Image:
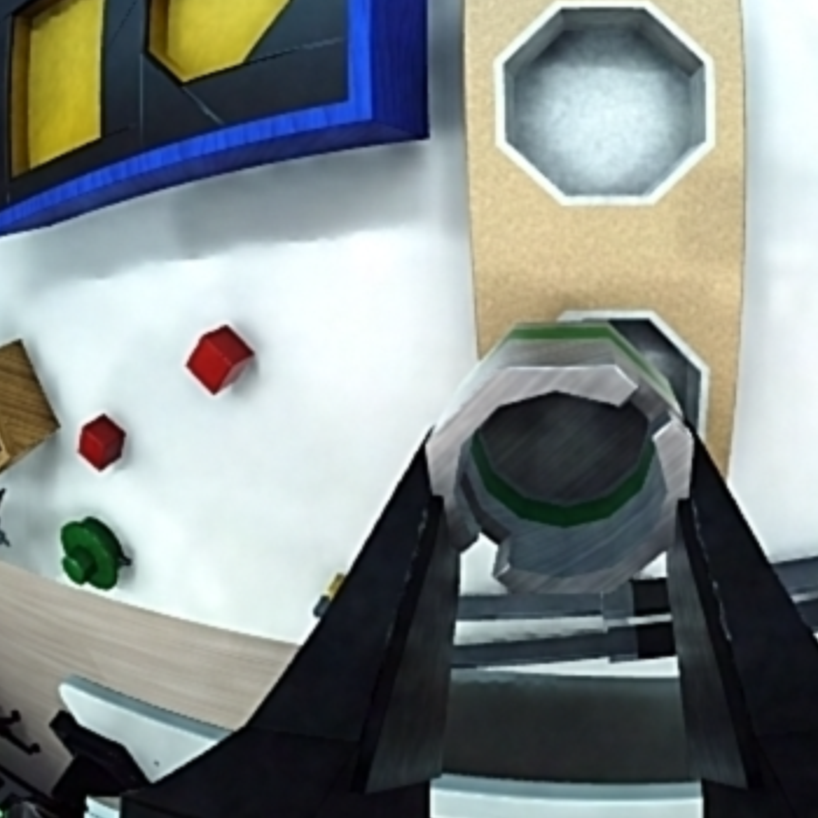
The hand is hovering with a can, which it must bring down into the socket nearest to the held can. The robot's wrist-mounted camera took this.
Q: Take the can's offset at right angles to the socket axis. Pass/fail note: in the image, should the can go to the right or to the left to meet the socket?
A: To the right
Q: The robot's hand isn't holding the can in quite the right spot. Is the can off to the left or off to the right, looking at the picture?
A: It's off to the left.
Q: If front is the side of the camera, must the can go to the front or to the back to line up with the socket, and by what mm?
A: To the back, 4.6 mm.
